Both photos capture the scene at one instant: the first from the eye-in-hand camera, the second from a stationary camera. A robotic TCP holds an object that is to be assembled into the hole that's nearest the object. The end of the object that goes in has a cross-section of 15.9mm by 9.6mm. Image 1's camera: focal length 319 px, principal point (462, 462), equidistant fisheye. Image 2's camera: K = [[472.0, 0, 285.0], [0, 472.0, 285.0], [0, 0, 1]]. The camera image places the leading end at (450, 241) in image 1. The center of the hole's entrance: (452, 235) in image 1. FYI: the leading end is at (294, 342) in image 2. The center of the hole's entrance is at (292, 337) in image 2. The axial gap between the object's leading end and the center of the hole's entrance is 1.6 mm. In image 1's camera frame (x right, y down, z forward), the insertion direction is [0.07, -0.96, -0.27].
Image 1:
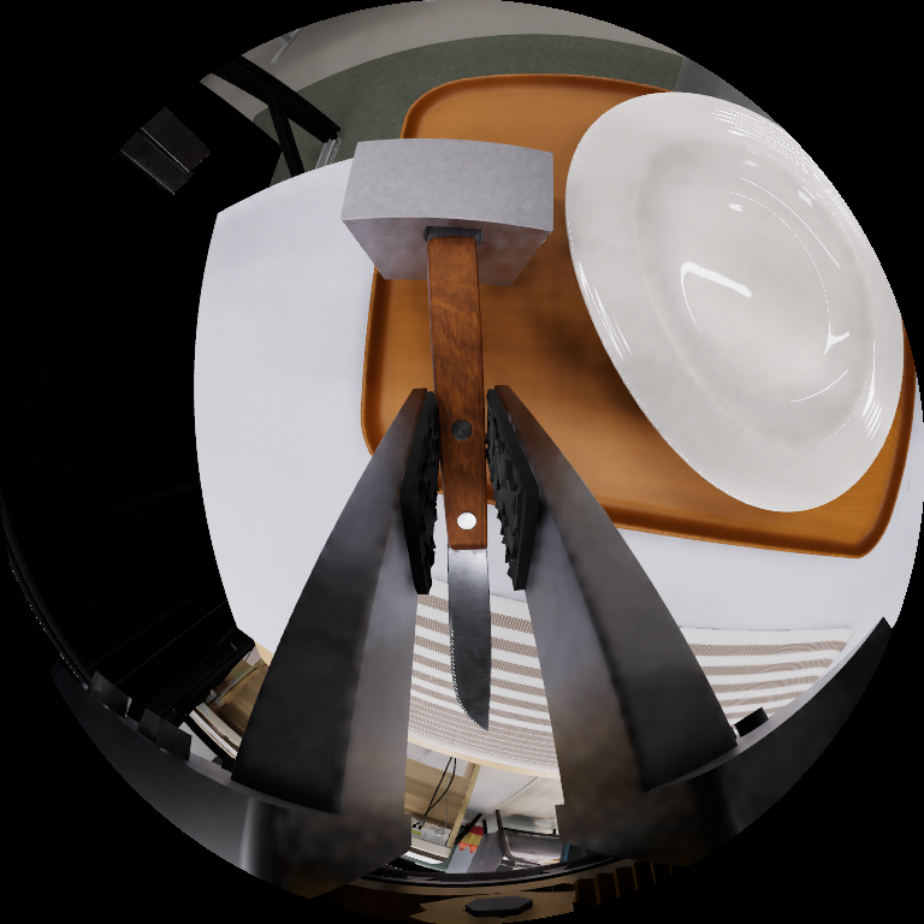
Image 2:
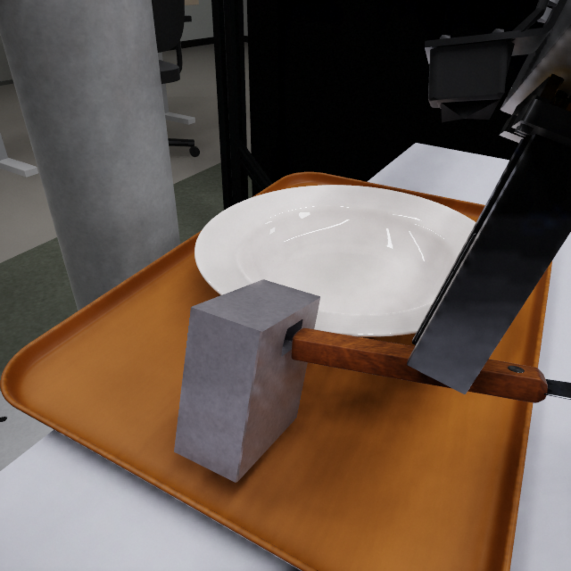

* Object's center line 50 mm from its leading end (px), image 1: (458, 392)
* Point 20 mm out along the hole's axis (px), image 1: (447, 292)
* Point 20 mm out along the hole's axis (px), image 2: (334, 352)
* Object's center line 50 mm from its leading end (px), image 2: (412, 363)
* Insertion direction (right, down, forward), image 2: [-0.89, -0.27, 0.37]
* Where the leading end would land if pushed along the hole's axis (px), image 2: (291, 341)
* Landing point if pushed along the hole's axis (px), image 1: (450, 237)

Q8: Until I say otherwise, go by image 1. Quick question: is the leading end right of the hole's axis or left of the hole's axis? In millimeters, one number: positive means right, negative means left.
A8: -0.4

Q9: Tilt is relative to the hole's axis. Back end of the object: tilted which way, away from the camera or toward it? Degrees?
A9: Toward the camera, 7°

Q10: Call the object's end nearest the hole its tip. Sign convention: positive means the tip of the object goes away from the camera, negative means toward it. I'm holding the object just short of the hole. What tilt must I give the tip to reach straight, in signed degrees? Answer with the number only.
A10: -7

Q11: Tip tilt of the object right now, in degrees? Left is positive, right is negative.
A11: +7°

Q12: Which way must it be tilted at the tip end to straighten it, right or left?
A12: right

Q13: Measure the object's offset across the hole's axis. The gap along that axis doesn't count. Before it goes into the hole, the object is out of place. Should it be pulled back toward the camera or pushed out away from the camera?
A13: Pulled back

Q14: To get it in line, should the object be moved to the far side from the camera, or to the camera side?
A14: To the camera side, 1.9 mm.

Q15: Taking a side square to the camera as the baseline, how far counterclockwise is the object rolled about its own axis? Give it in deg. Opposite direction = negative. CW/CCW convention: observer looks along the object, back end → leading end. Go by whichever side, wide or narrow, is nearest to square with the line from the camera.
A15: 1

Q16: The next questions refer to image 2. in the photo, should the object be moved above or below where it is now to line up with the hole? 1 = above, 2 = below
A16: 1

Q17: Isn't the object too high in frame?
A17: No
